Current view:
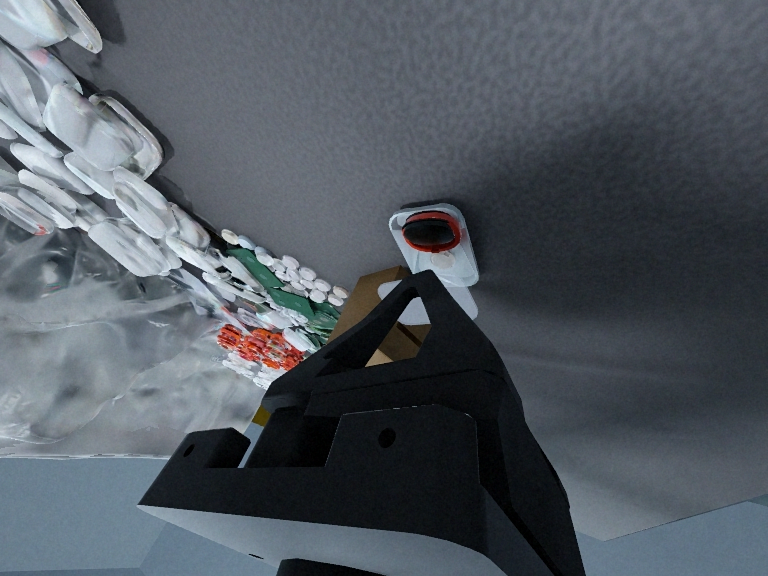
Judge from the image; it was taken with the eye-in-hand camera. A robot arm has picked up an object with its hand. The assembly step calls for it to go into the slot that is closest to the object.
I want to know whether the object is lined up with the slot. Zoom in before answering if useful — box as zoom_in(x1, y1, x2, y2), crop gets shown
zoom_in(260, 210, 480, 430)
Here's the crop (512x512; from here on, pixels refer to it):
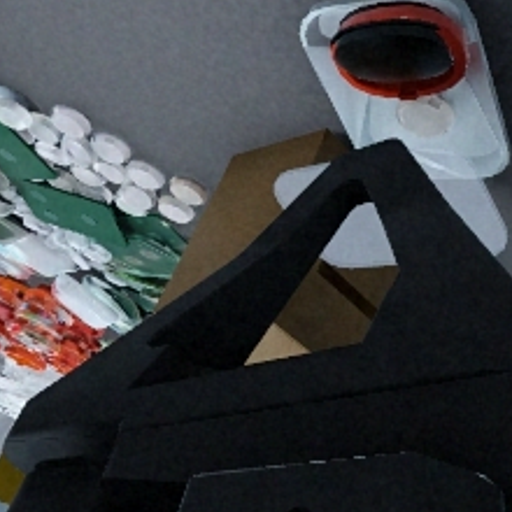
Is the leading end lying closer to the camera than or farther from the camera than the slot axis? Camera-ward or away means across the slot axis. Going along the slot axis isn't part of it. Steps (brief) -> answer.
Leading end at [297, 224], slot at [358, 300]
Gap along the axis ≈ 1.1 mm
Pushed straight in, it lands at [294, 225]
Its miss has a component of 55.7 px closer to the camera
Scale that way ≈ 2.7 px/mm
Offset = 55.7 / 2.7 = 20.6 mm
Answer: closer
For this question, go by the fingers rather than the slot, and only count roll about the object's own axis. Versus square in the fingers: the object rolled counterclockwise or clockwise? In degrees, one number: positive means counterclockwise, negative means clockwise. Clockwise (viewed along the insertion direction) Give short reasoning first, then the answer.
Across its leading end, its midline runs from [270, 186] to [323, 259]
Square in the fingers, that would run from [270, 185] to [322, 260]
So it's rolled about 2° counterclockwise
Answer: 2
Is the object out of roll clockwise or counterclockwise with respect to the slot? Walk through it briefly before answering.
Across its leading end, its midline runs from [270, 186] to [323, 259]
Matched to the slot, that would run from [267, 191] to [325, 254]
So it's rolled about 7° clockwise
Answer: clockwise
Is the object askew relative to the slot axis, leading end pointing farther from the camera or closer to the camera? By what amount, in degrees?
closer, 7°
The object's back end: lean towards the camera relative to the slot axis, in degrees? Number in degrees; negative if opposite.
-7
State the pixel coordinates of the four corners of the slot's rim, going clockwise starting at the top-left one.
[321, 257], [396, 326], [392, 339], [316, 271]
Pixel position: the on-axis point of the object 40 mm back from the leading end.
[456, 203]
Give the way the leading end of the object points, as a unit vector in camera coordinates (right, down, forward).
[-0.79, 0.14, 0.60]
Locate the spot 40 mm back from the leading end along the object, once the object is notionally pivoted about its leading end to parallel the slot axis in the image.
[444, 200]
